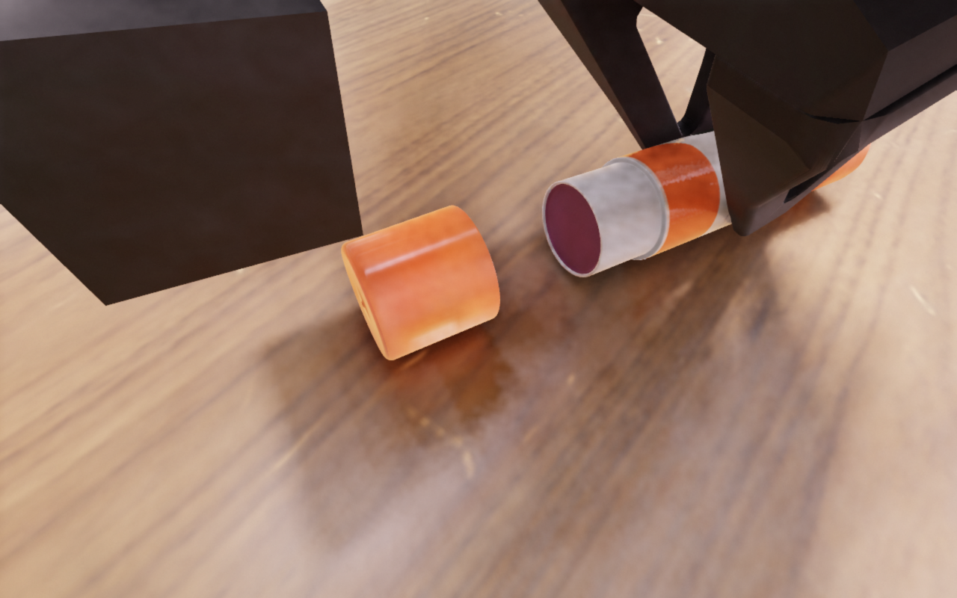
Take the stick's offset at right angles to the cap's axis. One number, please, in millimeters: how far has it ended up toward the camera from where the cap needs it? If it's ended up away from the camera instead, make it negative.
+1.2 mm
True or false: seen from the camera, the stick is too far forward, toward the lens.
True
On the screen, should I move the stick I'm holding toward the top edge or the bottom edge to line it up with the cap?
top
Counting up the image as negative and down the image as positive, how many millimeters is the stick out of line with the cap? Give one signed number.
+1.2 mm
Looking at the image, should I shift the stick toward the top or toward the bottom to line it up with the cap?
Shift it toward the top of the image.
